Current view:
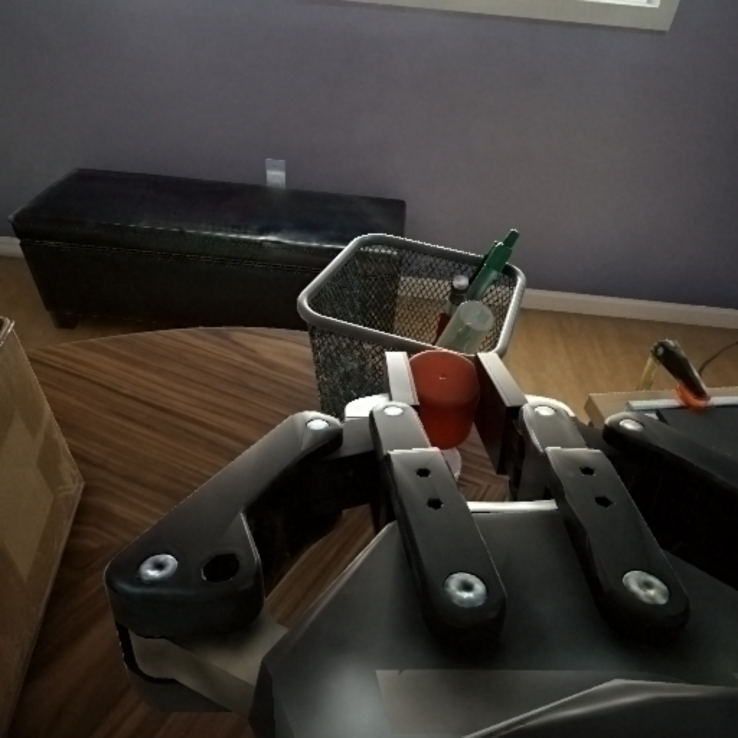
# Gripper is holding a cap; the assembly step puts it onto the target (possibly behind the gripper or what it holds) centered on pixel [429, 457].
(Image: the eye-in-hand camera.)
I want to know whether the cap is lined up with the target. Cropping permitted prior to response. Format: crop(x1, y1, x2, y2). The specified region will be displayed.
crop(350, 350, 520, 520)
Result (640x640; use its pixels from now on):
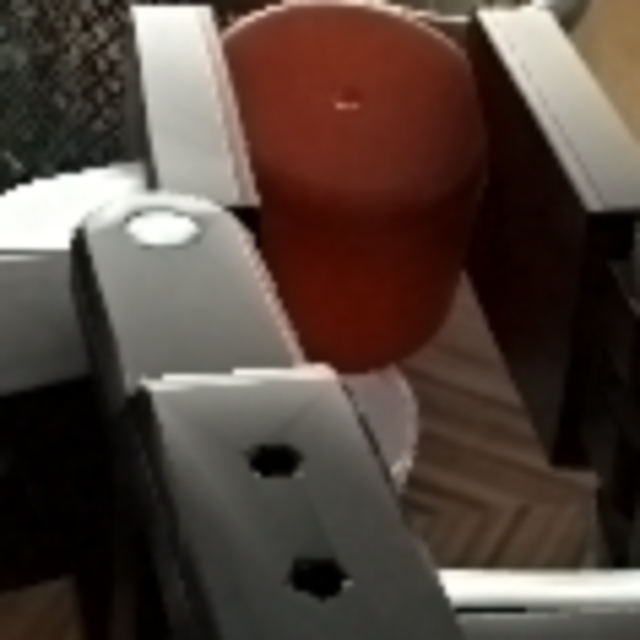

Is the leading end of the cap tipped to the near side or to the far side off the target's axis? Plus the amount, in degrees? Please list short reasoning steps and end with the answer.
Leading end at [313, 260]
20 mm back along its center line: [344, 110]
If it were straight, that would be at [351, 94]
The difference has a component of 15.9 px to the near side
At about 7.51 px/mm, that's 15.9 / 7.51 = 2.1 mm
Its top leans asin(2.1 / 20) = 6° that way, so its leading end points to the far side
Answer: far side, 6°

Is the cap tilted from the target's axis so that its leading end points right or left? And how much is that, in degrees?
right, 1°
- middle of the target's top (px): [299, 404]
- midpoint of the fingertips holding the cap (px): [330, 112]
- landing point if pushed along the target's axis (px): [281, 400]
